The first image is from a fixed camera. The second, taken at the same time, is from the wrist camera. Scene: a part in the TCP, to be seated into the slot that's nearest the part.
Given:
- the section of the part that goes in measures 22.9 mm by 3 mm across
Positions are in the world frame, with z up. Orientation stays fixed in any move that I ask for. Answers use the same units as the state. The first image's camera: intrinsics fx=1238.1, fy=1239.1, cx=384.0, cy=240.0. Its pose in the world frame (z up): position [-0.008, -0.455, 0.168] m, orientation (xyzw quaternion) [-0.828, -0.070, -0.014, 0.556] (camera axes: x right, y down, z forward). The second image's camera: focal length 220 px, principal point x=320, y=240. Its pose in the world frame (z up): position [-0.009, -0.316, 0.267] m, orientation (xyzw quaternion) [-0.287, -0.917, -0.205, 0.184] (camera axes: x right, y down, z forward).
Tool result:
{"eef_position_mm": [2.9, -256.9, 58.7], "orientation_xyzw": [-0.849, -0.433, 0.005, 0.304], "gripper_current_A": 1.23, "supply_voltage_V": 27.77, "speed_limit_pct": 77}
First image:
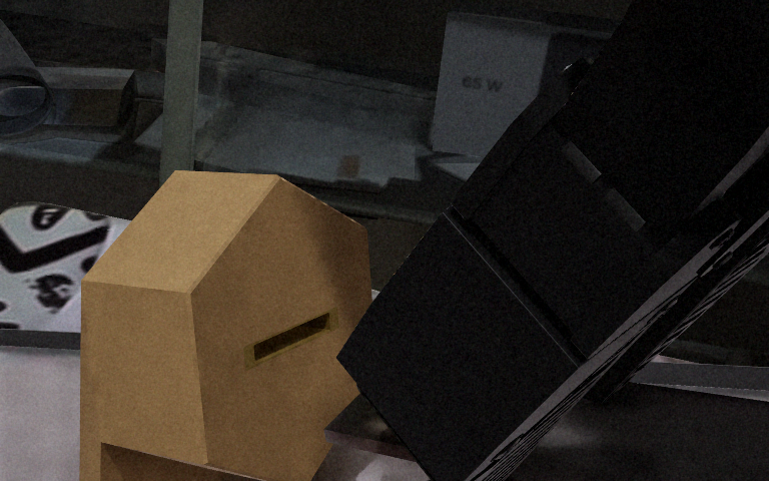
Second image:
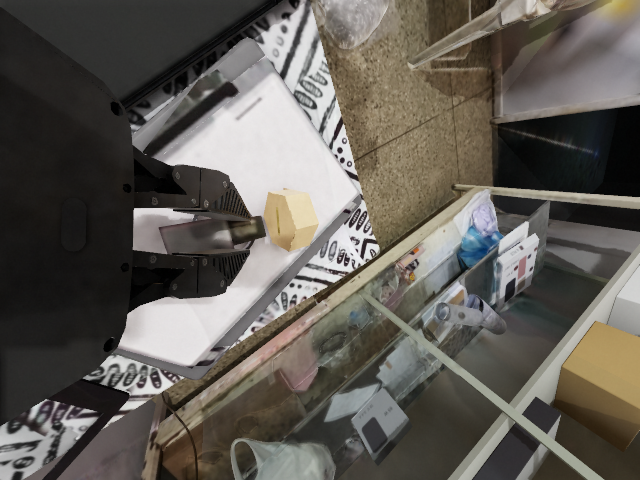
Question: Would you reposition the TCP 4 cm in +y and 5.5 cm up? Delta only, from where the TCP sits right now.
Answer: [0.0, 40.0, 55.0]
